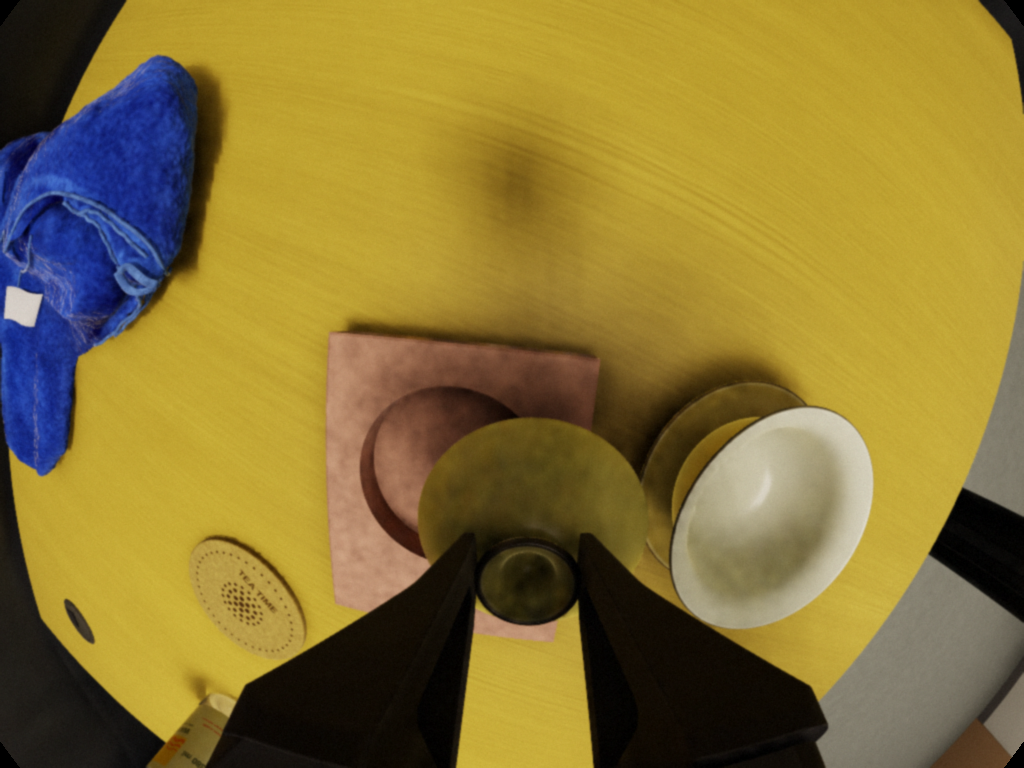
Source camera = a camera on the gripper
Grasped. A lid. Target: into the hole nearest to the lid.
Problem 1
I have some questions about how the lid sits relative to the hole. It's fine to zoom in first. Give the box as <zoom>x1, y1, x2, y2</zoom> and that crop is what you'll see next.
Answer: <zoom>150, 20, 770, 640</zoom>
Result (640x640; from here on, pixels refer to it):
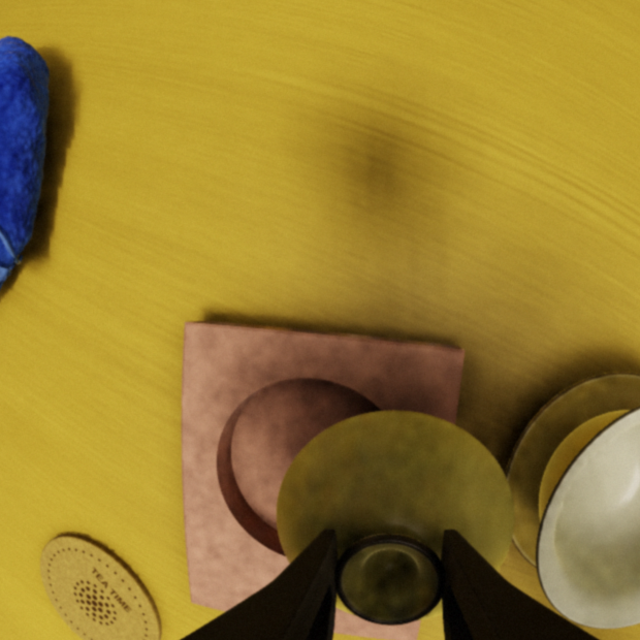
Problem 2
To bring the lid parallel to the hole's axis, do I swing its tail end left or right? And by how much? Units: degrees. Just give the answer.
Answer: 1° right
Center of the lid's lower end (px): (394, 526)
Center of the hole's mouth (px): (309, 477)
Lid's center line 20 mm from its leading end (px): (391, 558)
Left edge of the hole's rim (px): (218, 445)
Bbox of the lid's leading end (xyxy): [277, 409, 513, 619]
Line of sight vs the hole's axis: 24°
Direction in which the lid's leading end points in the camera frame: [0.08, -0.13, 0.99]
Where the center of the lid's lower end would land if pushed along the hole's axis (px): (396, 485)
